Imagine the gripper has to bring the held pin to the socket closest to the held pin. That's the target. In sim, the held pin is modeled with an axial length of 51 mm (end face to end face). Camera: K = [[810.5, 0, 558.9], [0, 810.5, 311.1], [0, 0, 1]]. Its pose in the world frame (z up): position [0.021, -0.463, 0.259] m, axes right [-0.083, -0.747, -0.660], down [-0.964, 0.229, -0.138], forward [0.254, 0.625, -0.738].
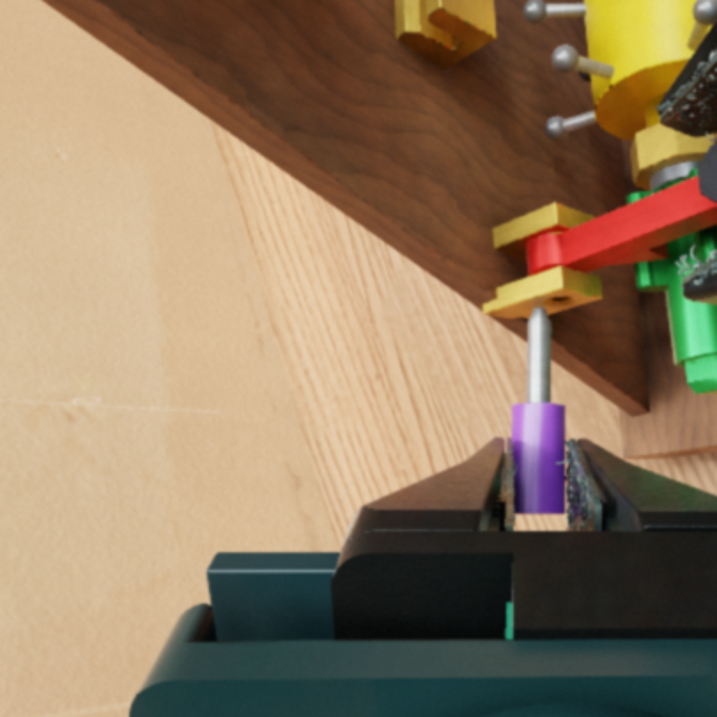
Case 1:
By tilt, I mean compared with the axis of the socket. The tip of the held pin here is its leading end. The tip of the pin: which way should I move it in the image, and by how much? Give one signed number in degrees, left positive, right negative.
5°
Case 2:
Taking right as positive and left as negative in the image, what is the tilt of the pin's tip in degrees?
5°
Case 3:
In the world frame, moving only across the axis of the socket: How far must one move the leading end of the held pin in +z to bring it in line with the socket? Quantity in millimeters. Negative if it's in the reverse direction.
-3
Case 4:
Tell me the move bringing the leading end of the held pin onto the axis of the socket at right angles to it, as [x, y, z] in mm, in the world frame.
[0.0, -4.0, -3.3]
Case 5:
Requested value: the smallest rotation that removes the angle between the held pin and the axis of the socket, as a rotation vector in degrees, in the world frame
[0, -3, 4]
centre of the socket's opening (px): [559, 301]
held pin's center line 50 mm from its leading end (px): [537, 510]
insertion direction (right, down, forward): [-0.08, -0.96, 0.25]
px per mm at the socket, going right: 3.9
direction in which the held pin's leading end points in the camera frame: [0.00, -0.97, 0.24]
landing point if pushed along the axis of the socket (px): [539, 302]
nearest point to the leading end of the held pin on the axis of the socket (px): [559, 306]
